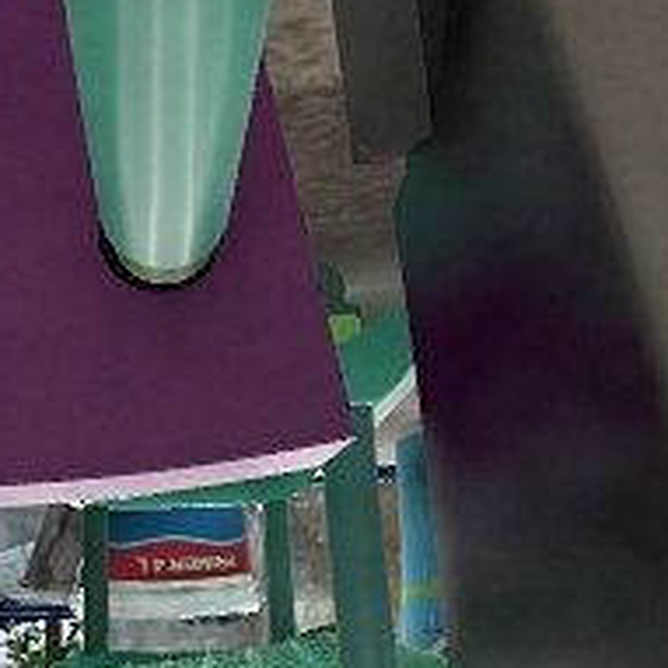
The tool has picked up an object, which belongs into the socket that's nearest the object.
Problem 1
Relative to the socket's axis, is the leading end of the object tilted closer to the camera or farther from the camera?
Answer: farther
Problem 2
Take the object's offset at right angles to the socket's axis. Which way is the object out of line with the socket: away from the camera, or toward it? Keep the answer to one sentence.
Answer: It is out of line toward the camera.
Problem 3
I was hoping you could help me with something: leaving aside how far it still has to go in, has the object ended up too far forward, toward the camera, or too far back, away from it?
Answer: forward
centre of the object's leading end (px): (163, 237)
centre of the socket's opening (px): (160, 234)
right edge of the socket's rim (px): (223, 235)
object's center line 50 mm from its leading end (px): (164, 143)
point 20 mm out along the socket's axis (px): (160, 196)
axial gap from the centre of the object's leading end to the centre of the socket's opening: 2.5 mm
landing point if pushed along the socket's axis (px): (163, 241)
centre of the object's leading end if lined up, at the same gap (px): (160, 230)
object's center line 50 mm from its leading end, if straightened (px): (166, 125)
